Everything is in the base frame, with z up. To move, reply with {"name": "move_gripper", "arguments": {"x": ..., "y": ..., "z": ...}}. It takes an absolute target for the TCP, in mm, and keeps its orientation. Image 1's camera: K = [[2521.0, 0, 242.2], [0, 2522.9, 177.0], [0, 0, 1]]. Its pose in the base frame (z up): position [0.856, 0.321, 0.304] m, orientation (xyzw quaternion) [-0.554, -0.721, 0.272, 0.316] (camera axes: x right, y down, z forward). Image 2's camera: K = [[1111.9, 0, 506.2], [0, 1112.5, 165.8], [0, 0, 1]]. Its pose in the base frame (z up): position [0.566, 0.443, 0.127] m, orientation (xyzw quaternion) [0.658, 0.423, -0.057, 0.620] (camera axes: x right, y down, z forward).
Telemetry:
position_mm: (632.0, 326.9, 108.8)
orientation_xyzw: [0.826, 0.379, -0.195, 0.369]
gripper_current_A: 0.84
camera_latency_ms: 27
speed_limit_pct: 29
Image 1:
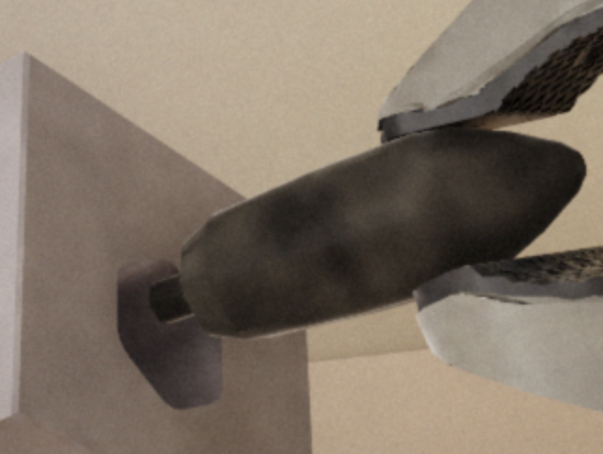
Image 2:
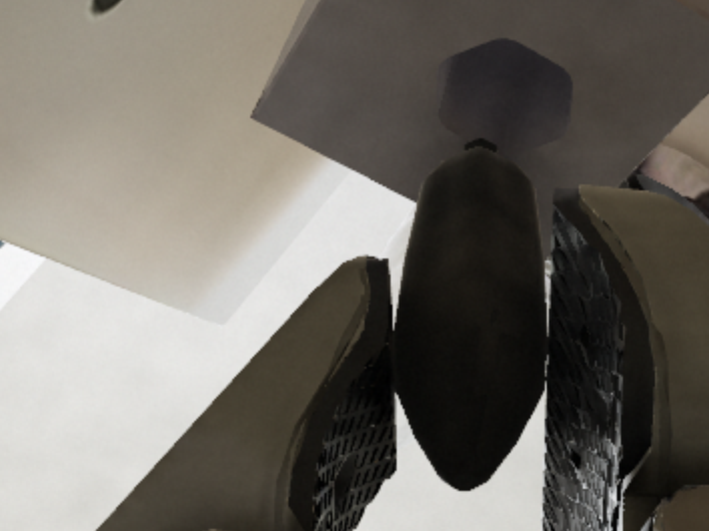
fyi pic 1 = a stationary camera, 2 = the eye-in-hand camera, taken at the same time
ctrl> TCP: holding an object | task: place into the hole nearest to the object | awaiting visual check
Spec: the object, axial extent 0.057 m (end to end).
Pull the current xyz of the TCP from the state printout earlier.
(632.0, 326.9, 108.8)
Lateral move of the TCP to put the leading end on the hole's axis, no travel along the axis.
{"name": "move_gripper", "arguments": {"x": 628.8, "y": 331.6, "z": 104.6}}
